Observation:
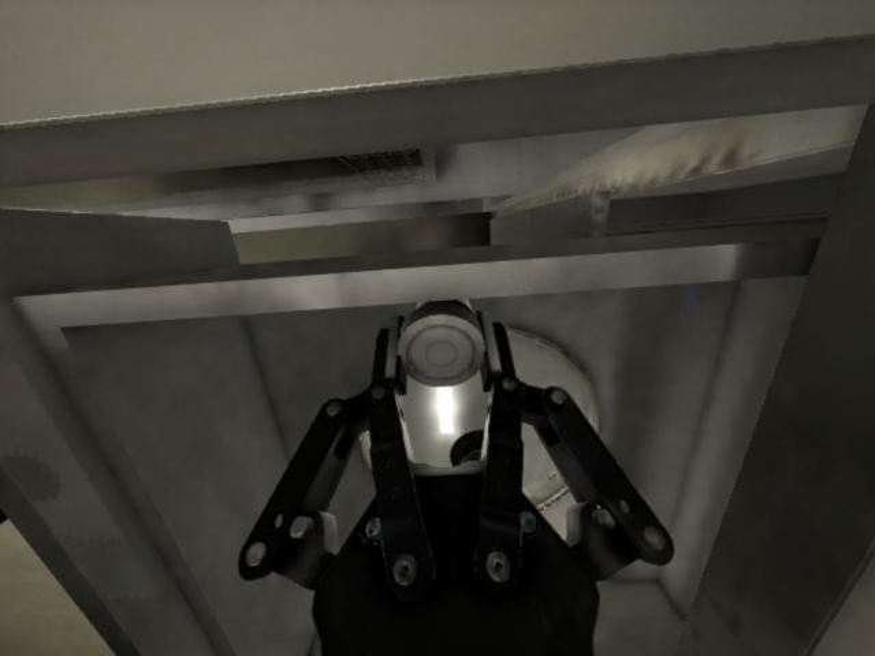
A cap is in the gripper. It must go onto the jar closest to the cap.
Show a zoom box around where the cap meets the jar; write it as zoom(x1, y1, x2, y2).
zoom(360, 220, 550, 410)
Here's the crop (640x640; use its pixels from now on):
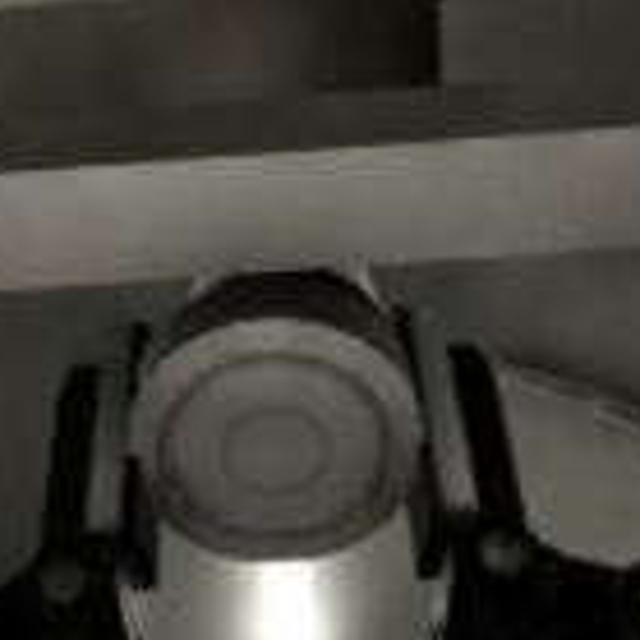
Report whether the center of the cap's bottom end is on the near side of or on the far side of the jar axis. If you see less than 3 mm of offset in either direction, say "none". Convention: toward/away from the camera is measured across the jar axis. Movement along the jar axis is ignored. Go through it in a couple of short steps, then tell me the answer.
Leading end at [274, 401], jar at [286, 374]
Gap along the axis ≈ 27.8 mm
Pushed straight on, it lands at [273, 344]
Its miss has a component of 30.5 px to the near side
Scale that way ≈ 5.37 px/mm
Offset = 30.5 / 5.37 = 5.7 mm
So: near side
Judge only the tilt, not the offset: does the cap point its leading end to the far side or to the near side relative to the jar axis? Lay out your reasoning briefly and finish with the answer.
If it were straight, the cap would be seen about 21° from end-on
It's seen about 33° from end-on
Its tail end leans 33 - 21 = 12° to the far side, so its leading end points to the near side
So: near side
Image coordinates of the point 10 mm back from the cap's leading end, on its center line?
[275, 440]
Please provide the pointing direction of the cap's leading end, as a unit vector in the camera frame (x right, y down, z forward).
[0.00, -0.51, 0.86]
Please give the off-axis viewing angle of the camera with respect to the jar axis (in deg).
19
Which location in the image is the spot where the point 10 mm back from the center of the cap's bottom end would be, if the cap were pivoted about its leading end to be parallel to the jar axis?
[274, 427]
